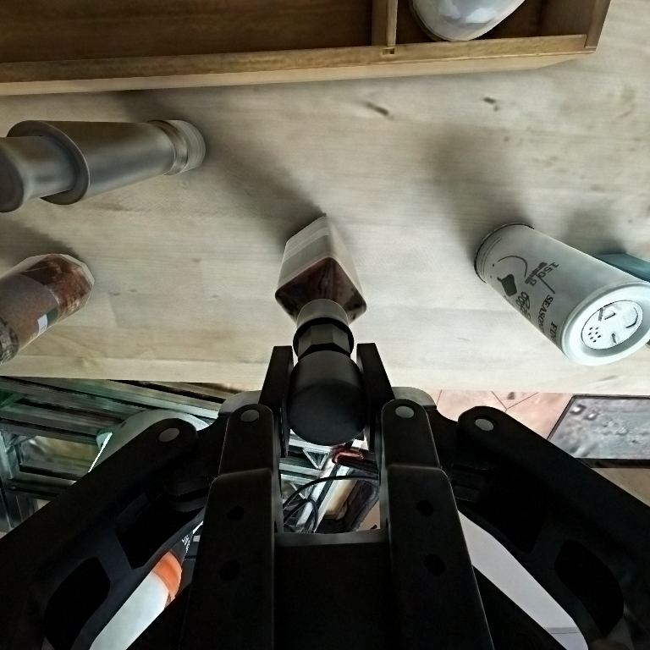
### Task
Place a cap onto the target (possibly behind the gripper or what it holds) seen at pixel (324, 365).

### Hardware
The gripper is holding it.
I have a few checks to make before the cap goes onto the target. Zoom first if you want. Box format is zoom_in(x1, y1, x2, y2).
zoom_in(240, 300, 390, 450)
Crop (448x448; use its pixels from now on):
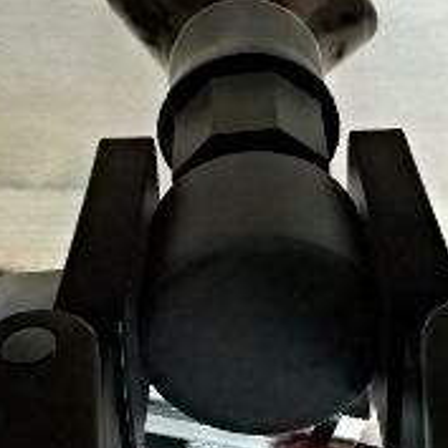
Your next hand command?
Swing the cap's rear end 5° to the far side, pivoting on its leading end. Then guide it straight on.
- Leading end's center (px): [256, 244]
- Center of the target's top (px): [253, 195]
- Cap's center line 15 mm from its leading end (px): [259, 325]
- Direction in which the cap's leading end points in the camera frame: [-0.02, -0.44, 0.90]
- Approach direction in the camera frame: [-0.03, -0.52, 0.86]
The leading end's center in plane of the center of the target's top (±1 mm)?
No
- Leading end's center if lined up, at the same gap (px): [255, 245]
